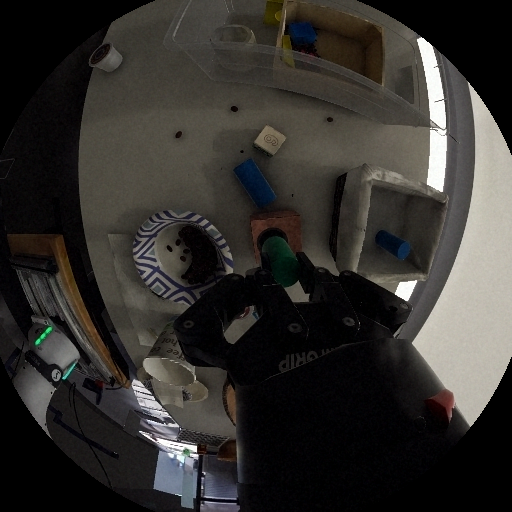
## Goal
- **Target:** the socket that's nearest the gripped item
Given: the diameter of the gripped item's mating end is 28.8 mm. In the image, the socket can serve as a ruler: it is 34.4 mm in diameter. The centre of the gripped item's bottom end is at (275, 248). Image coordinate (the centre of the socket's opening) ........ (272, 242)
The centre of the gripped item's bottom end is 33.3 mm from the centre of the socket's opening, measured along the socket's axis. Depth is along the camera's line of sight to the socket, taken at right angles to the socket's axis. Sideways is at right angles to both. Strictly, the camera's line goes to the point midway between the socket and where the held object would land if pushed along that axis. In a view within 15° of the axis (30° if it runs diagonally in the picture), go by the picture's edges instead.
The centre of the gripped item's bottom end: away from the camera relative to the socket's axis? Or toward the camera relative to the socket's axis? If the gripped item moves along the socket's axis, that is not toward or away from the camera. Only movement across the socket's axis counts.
Toward
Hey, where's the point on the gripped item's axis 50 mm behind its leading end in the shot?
(283, 268)
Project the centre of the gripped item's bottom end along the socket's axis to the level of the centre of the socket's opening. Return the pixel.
(271, 238)
